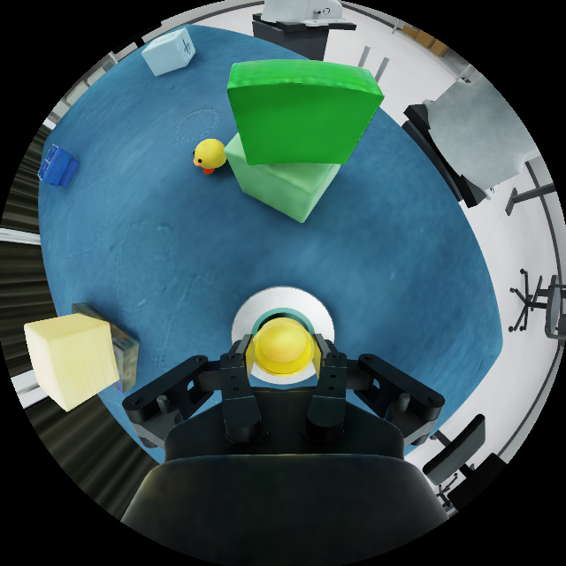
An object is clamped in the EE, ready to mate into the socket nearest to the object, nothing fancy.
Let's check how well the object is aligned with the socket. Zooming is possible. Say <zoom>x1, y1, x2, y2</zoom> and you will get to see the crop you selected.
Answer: <zoom>220, 280, 340, 400</zoom>
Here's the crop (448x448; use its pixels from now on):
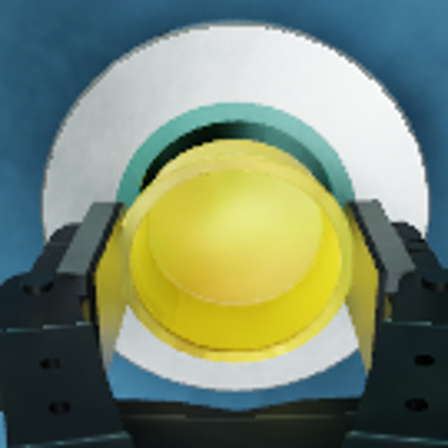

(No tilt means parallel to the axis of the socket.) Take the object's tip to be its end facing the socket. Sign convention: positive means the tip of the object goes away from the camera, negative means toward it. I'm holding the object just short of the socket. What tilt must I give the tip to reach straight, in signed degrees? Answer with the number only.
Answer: 7

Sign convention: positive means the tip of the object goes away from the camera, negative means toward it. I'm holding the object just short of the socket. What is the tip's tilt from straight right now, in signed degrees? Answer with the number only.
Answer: -7

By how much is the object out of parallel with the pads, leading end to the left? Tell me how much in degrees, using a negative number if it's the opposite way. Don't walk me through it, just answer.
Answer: 0

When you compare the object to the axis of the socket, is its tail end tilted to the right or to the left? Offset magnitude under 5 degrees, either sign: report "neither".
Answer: neither

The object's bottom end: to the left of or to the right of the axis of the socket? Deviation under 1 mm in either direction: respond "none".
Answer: none

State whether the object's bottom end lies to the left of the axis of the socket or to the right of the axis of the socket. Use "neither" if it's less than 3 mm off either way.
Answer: neither

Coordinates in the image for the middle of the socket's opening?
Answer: [236, 221]

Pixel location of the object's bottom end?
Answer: [235, 227]

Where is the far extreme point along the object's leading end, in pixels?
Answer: [237, 308]

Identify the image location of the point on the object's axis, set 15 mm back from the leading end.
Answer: [235, 259]

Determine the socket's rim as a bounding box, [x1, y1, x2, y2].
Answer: [133, 120, 338, 314]

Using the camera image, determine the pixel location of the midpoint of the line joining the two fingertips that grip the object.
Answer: [236, 253]

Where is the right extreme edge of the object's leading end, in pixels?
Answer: [330, 223]

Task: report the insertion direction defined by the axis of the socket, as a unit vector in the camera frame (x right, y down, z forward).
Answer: [-0.01, -0.02, 1.00]

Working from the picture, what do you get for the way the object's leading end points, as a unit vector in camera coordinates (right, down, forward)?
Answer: [-0.01, -0.15, 0.99]

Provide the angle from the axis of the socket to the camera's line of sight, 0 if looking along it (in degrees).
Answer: 17 degrees

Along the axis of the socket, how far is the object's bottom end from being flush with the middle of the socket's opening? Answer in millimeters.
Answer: 4.1 mm

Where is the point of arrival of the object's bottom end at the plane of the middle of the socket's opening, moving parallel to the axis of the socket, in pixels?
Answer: [234, 222]
